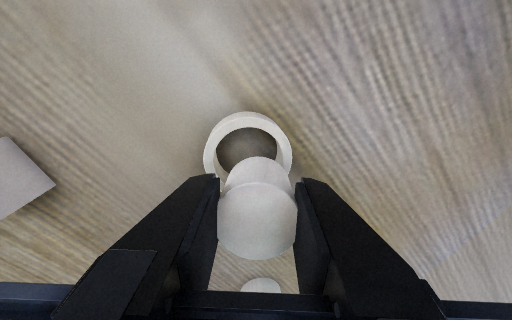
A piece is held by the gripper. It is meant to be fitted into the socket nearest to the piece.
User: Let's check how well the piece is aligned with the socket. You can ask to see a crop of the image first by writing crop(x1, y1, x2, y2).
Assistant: crop(170, 100, 330, 260)
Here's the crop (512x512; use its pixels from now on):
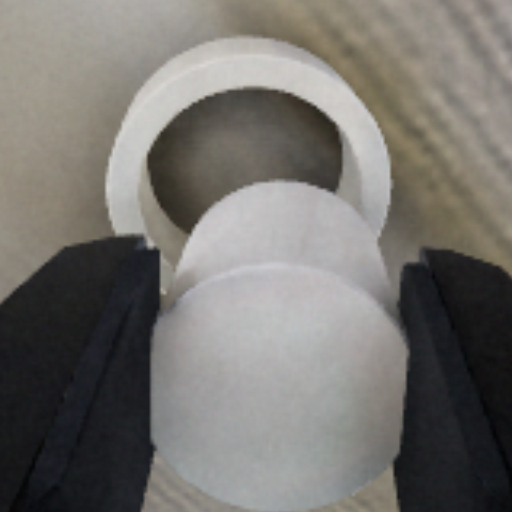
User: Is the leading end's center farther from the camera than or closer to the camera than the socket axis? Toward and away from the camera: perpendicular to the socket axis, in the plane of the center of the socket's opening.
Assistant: Farther
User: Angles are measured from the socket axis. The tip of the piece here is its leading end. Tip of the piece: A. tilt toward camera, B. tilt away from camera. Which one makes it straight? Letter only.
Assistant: A
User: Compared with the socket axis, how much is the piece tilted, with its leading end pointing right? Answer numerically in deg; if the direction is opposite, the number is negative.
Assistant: +6
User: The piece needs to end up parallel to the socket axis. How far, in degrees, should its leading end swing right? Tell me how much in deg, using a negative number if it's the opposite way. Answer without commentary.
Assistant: -6
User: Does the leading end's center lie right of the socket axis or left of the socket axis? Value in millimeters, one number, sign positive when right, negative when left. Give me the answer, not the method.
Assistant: +2.1
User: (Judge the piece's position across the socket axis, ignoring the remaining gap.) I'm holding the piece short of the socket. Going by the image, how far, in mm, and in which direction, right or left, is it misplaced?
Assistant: 2.1 mm, right
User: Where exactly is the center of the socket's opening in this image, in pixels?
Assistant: (252, 198)
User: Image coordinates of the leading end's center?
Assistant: (282, 276)
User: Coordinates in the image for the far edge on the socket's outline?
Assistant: (270, 293)
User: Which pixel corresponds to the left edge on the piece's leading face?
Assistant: (184, 291)
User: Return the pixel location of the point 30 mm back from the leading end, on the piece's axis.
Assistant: (277, 392)
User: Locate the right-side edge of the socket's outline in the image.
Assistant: (362, 176)
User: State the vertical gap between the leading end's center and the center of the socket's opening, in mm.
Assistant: 4.8 mm
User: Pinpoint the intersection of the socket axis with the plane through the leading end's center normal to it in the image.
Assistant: (254, 211)
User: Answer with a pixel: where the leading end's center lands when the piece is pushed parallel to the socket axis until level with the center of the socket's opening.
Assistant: (278, 261)
